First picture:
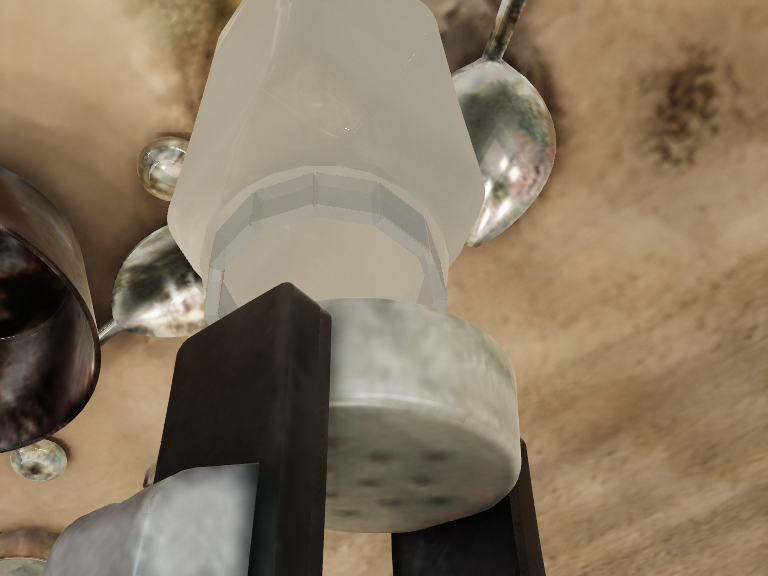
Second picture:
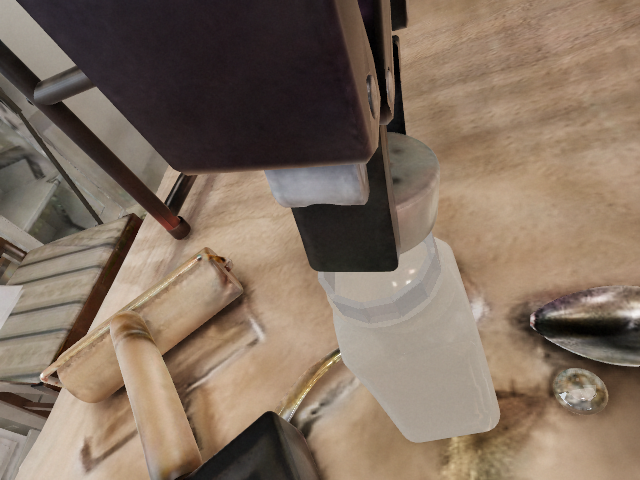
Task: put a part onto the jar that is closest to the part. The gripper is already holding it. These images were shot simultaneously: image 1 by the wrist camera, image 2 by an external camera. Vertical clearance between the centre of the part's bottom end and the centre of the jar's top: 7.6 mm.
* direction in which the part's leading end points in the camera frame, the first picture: [0.04, -0.79, 0.61]
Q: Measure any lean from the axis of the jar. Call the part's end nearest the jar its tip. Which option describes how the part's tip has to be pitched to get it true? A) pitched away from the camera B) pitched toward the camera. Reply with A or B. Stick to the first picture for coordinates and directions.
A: A
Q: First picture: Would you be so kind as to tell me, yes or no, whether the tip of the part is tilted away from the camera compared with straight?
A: No
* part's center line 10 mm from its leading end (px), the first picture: (368, 440)
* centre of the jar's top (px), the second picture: (372, 254)
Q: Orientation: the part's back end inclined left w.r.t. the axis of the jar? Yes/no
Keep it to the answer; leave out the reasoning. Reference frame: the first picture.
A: yes
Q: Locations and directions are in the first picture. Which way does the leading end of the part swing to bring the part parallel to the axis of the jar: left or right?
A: left
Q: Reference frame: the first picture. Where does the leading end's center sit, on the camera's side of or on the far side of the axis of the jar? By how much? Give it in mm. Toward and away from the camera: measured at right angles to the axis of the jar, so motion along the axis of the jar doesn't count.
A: 7 mm to the far side
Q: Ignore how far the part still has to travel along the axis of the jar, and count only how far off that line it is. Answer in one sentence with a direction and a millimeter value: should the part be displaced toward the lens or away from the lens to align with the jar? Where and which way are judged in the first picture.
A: It should be displaced 7 mm toward the lens.
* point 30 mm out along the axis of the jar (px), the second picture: (332, 180)
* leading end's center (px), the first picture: (371, 377)
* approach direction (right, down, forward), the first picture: [-0.05, -0.61, 0.79]
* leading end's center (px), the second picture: (365, 213)
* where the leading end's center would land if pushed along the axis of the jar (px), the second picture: (373, 229)
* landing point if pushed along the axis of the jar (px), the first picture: (369, 341)
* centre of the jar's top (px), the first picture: (326, 308)
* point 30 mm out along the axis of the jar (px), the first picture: (325, 470)
